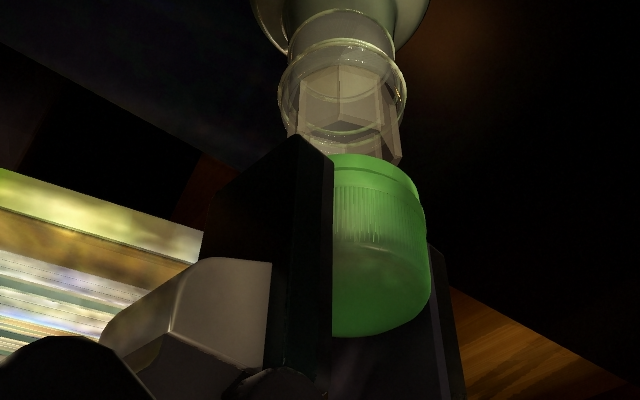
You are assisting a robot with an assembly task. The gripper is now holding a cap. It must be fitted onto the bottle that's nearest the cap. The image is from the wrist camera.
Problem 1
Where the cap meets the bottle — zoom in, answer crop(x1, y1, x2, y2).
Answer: crop(220, 70, 490, 340)
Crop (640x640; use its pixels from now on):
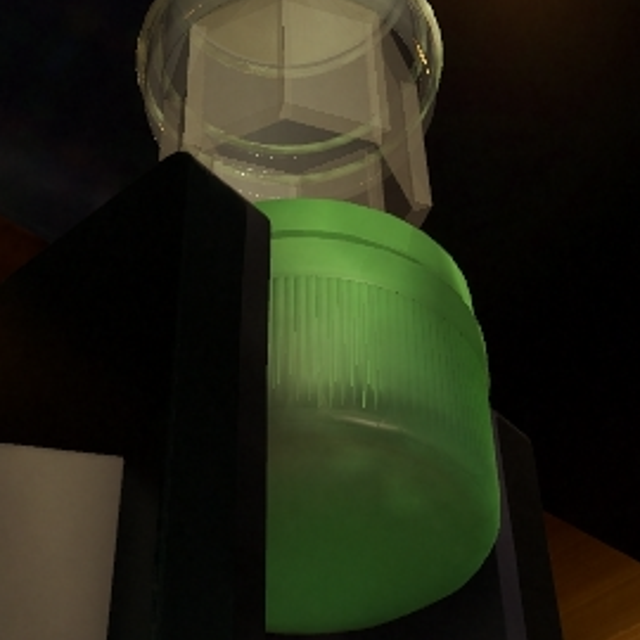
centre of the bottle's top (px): (292, 213)
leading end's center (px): (298, 323)
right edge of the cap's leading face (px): (472, 320)
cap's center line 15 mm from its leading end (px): (301, 495)
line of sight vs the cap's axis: 48°
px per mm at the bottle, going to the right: 13.3
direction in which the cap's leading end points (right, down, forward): [0.02, -0.74, 0.68]
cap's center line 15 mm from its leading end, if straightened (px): (302, 492)
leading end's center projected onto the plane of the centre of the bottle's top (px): (296, 242)

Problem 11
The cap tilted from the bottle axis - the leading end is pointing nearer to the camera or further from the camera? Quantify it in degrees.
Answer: nearer, 1°

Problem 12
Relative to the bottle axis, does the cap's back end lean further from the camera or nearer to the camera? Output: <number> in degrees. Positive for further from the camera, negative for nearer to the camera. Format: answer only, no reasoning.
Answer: 1

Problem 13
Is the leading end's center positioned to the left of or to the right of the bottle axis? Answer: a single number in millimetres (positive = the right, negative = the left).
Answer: 0

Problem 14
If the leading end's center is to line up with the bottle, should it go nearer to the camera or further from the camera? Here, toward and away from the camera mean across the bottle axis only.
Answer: nearer

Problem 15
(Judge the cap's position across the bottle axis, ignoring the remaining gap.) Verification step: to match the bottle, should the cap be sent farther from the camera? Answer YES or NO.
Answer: NO
